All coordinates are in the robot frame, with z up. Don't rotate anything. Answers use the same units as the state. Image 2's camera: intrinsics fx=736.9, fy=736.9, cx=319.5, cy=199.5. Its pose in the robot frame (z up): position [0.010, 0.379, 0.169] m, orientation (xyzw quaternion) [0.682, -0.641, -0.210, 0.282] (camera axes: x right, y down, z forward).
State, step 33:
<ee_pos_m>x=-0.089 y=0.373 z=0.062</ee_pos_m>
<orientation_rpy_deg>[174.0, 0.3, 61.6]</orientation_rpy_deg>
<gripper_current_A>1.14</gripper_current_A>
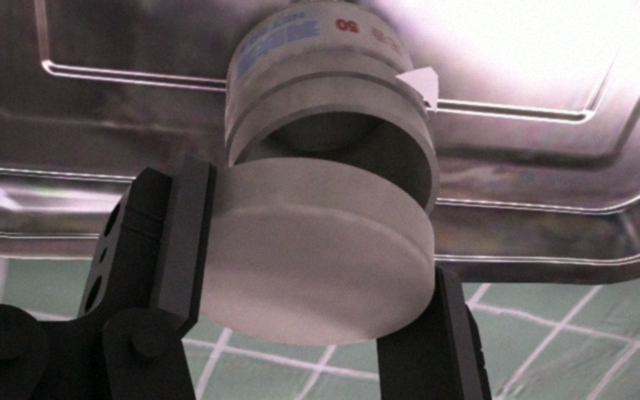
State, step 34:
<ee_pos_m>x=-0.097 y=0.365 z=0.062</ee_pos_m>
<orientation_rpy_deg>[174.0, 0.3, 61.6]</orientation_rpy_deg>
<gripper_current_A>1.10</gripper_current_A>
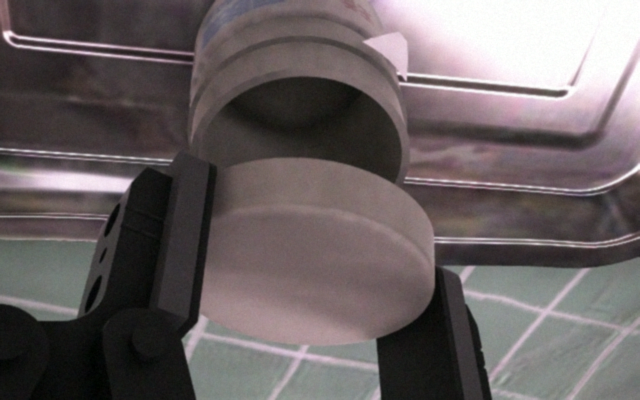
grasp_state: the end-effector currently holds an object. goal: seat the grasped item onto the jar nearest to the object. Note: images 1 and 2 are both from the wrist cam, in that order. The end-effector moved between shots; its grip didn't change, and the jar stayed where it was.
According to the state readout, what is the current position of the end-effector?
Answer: x=-0.097 y=0.365 z=0.062
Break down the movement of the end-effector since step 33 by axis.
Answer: x=-0.008 y=-0.008 z=0.000
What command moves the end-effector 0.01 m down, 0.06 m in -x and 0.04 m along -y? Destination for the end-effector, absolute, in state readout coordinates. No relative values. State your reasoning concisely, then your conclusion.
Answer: Now at x=-0.097 y=0.365 z=0.062
Move by x=-0.060 y=-0.040 z=-0.010
x: -0.097 - 0.060 = -0.157
y: 0.365 - 0.040 = 0.325
z: 0.062 - 0.010 = 0.052
Answer: x=-0.157 y=0.325 z=0.052
